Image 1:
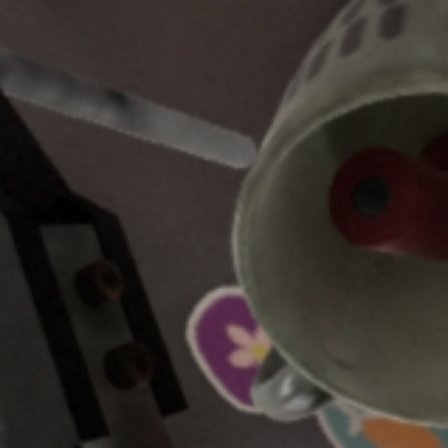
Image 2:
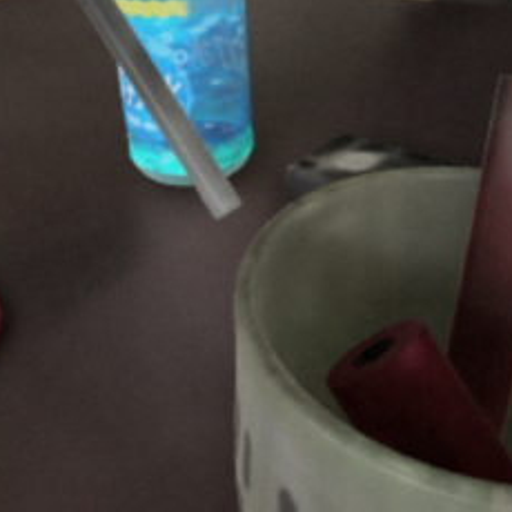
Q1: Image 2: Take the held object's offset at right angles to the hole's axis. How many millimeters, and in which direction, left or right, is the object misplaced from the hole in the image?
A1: 9.6 mm, left
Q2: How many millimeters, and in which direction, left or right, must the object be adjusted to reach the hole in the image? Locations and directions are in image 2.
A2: 9.6 mm, right
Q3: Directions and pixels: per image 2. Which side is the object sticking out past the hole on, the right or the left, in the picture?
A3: left
